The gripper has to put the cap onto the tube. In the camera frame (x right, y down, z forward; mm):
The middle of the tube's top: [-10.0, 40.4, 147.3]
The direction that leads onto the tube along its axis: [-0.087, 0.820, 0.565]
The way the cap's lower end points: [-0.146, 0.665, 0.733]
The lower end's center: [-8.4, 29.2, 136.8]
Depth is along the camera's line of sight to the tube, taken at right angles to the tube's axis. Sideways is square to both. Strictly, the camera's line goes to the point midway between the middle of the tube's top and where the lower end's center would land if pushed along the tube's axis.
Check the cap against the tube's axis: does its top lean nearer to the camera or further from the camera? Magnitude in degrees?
Nearer, 13°
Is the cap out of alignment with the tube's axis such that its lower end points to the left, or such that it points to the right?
Left
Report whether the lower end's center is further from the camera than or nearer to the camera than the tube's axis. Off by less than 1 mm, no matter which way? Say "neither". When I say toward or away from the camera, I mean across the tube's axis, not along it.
Nearer
